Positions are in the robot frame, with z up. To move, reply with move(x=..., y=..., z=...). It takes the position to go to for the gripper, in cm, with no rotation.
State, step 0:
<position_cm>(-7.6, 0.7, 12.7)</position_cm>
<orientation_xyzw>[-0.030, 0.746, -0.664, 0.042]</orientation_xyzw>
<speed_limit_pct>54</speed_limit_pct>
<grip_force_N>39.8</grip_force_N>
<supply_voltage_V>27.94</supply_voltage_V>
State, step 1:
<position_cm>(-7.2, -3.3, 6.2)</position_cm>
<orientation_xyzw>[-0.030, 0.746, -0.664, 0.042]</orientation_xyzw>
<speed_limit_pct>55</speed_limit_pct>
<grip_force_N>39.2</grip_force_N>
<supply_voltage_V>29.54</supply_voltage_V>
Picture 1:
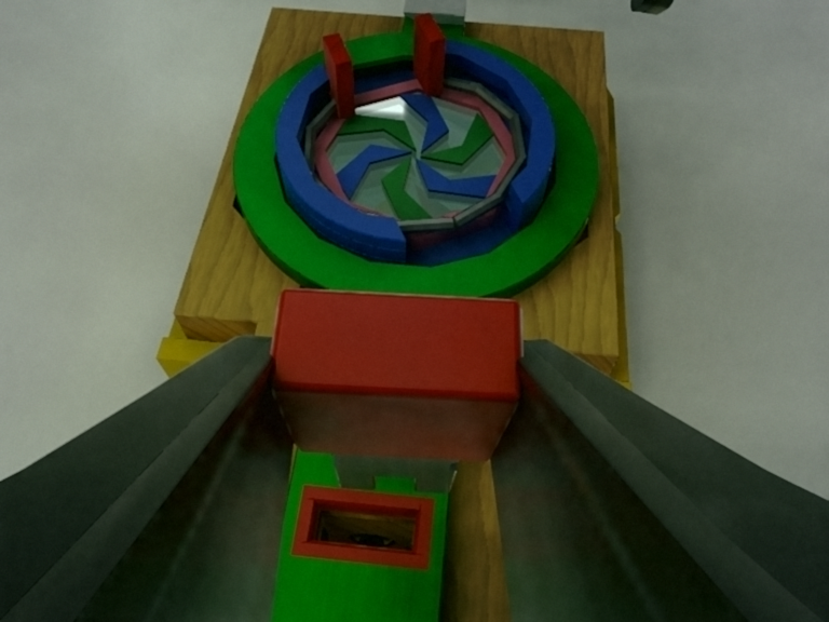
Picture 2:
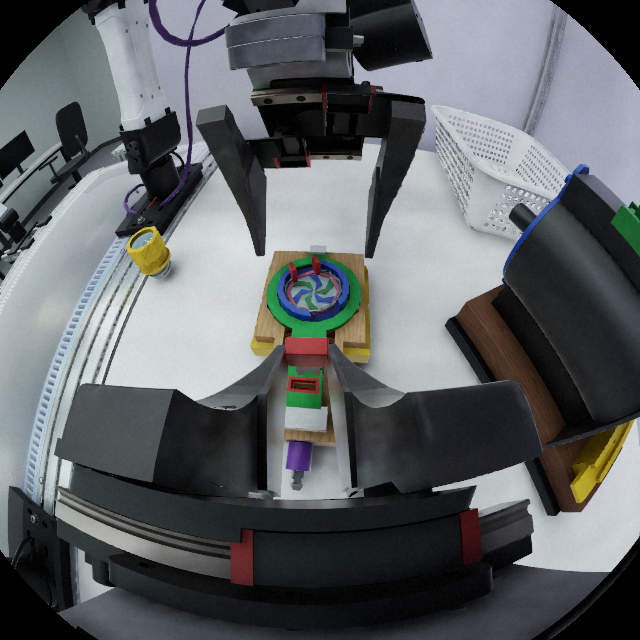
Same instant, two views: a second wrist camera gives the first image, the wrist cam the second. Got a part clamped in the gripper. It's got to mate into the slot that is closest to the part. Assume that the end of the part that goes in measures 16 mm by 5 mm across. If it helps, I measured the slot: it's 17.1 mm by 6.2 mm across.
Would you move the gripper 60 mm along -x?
move(x=-13.2, y=-3.3, z=6.2)
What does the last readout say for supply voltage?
29.54 V
